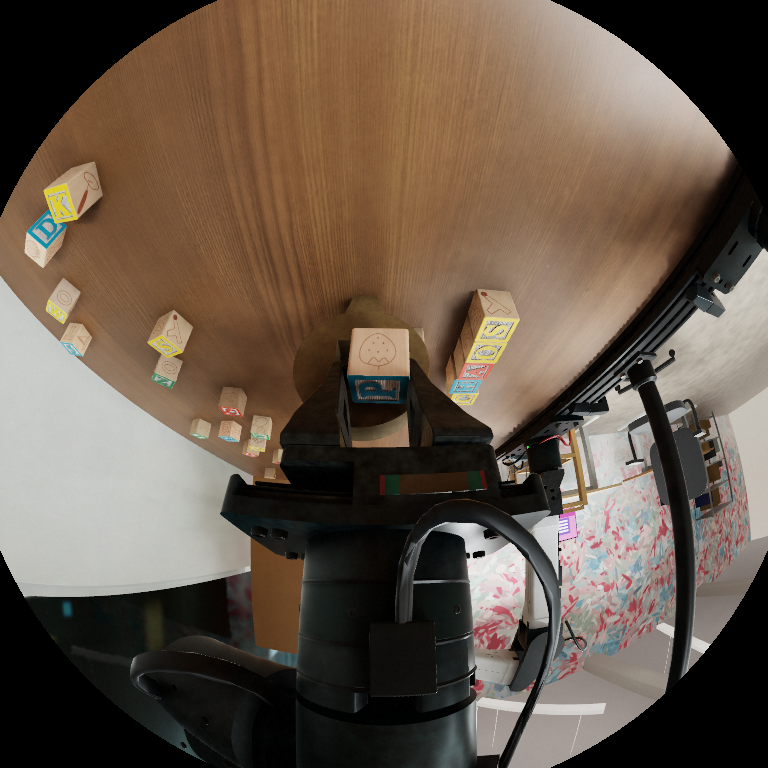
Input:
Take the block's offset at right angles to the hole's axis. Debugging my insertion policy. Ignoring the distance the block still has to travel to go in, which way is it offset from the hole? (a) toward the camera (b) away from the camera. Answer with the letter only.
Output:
a
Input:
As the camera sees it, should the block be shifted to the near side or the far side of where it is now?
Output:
the far side
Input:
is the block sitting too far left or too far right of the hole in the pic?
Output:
too far right
